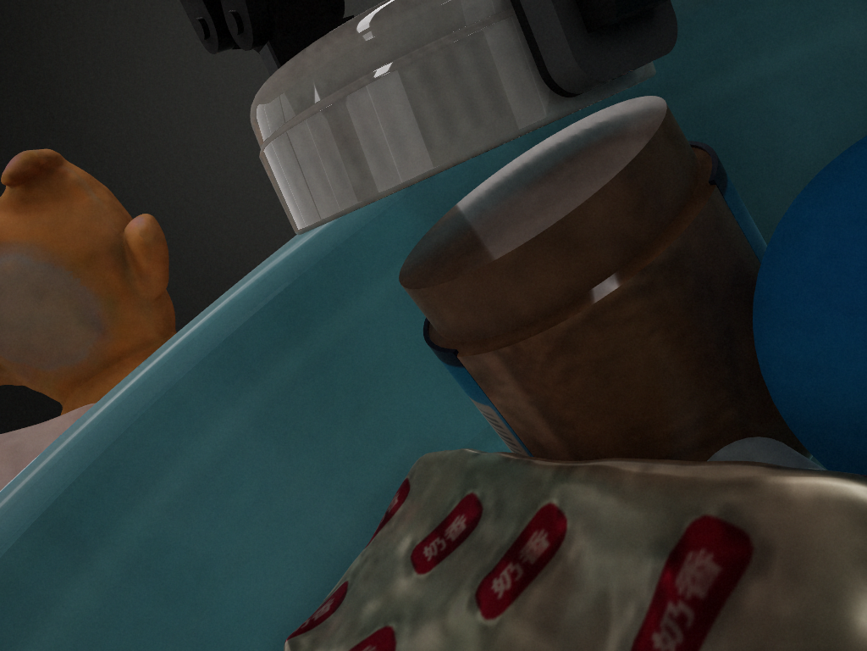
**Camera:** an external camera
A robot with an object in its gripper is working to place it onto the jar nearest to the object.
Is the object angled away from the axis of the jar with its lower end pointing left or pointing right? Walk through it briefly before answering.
Lower end at [470, 158]
20 mm back along its center line: [427, 54]
If it were straight, that would be at [406, 65]
The difference has a component of 23.0 px right
At about 5.72 px/mm, that's 23.0 / 5.72 = 4.0 mm
Its rear end leans asin(4.0 / 20) = 12° that way, so its lower end points left
=> Left

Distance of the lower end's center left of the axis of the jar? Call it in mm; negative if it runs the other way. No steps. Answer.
4.8

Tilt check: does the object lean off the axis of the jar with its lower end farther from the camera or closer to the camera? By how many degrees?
10 deg closer

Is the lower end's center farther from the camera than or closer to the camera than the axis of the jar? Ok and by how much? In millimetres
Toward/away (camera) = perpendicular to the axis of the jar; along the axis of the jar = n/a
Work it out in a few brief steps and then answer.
Lower end at [470, 158], jar at [522, 190]
Gap along the axis ≈ 12.7 mm
Pushed straight on, it lands at [507, 213]
Its miss has a component of 10.8 px closer to the camera
Scale that way ≈ 1.24 px/mm
Offset = 10.8 / 1.24 = 8.7 mm
=> 8.7 mm closer

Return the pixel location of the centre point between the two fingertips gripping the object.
[470, 146]

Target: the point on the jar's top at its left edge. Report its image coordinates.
[397, 277]

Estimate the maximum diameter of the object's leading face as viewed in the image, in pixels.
392

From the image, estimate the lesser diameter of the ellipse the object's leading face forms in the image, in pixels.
6

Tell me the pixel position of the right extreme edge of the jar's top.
[658, 95]

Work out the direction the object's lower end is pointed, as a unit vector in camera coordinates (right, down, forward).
[0.40, 0.90, 0.19]
